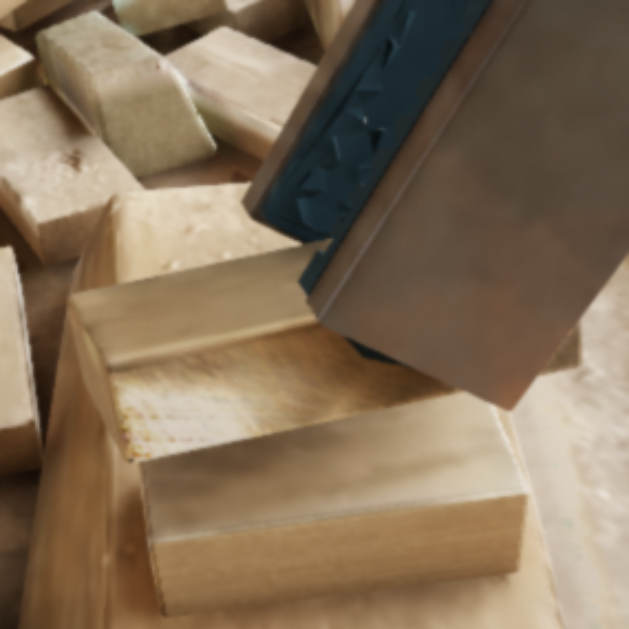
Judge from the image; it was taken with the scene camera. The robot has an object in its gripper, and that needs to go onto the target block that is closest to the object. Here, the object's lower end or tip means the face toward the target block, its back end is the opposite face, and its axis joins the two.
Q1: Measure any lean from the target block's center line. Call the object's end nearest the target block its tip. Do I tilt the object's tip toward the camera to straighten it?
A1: No.
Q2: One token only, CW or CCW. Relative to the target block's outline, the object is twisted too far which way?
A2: CCW
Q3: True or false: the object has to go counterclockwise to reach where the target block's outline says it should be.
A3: False.
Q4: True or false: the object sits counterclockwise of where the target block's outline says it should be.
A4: True.
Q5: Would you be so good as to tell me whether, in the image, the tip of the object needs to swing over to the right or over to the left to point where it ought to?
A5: It needs to swing 5° over to the left.
